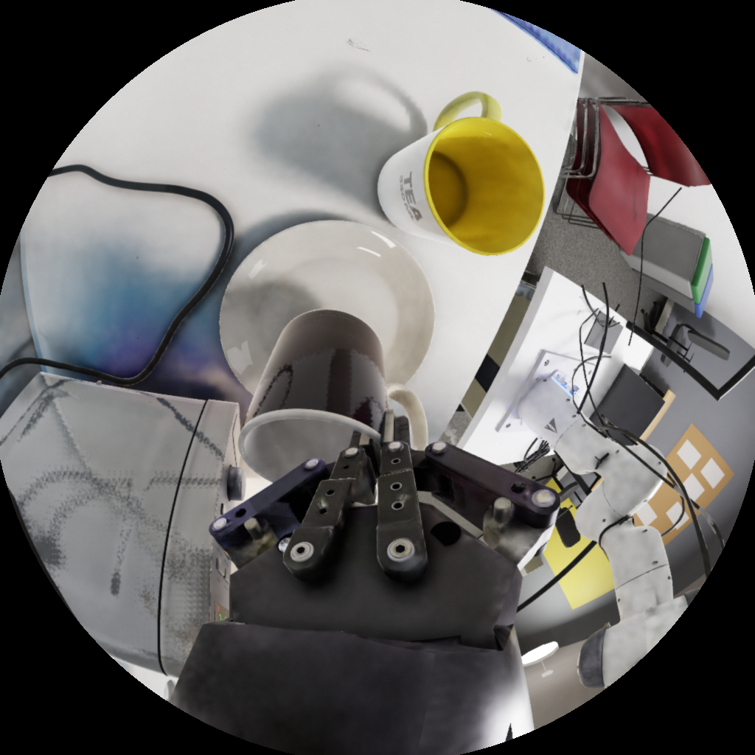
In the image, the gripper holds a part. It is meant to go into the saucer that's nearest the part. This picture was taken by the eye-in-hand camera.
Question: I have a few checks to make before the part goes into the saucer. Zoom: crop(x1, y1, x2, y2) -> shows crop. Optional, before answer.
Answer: crop(160, 150, 540, 530)
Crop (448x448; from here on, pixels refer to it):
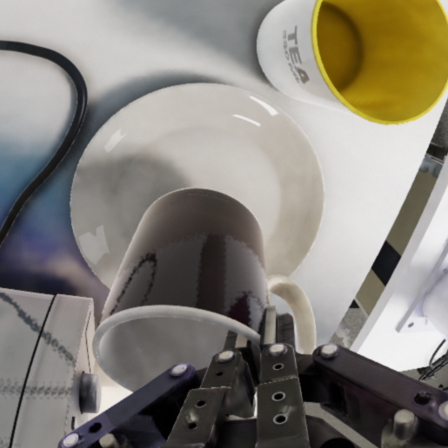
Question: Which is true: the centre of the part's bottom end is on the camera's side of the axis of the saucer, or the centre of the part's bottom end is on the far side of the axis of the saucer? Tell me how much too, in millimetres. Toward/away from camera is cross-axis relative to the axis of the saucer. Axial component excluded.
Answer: far side, 10 mm
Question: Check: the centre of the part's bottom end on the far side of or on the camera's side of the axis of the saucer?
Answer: far side
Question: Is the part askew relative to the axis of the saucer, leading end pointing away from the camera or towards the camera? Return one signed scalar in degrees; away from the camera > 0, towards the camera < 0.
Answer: -6
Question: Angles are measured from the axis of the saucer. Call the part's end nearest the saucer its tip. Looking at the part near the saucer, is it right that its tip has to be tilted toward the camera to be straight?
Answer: No
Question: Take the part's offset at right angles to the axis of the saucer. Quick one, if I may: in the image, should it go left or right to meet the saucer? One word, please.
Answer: right
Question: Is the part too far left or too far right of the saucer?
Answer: left
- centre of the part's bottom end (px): x=200, y=241
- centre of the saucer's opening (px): x=200, y=219
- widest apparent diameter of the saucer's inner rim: 249 px
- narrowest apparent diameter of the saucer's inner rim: 226 px
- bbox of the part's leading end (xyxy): [140, 186, 262, 284]
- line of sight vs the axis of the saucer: 26 degrees
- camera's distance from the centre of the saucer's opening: 22.5 cm
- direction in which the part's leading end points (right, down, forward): [-0.03, -0.66, 0.75]
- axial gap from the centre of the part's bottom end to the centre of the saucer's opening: 12 mm
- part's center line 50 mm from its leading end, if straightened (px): x=208, y=284
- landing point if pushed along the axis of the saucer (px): x=199, y=233
